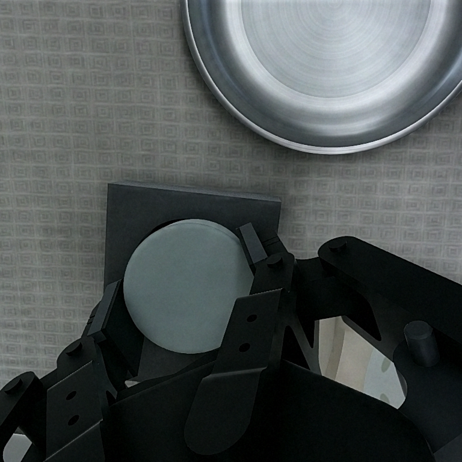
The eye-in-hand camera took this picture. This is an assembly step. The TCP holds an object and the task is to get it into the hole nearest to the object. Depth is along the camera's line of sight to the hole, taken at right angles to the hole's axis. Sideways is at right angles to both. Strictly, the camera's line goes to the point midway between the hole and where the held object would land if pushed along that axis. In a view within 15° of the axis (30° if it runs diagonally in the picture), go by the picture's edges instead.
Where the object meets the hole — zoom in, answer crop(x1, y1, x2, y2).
crop(100, 170, 340, 410)
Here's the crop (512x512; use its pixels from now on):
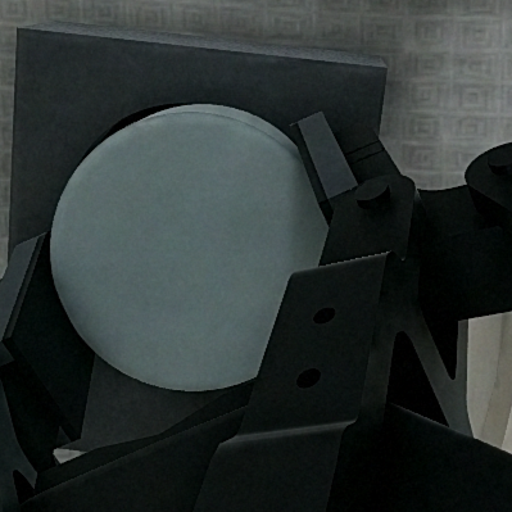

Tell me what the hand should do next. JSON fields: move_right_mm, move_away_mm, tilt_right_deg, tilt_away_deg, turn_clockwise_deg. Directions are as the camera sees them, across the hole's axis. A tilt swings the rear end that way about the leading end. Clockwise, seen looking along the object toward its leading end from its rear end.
{"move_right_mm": -3.7, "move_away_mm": 4.1, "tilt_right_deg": 0, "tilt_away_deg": 6, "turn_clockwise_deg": 0}
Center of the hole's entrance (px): (186, 224)
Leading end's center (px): (203, 228)
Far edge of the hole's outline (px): (135, 325)
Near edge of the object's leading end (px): (259, 117)
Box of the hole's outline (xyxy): [66, 104, 307, 337]
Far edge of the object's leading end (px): (149, 336)
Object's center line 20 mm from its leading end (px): (192, 252)
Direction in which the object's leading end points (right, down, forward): [0.01, -0.10, 1.00]
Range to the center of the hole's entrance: 17.9 cm
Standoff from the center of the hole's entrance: 9 mm
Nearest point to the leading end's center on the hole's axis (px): (179, 237)
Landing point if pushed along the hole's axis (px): (209, 215)
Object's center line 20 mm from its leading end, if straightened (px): (188, 262)
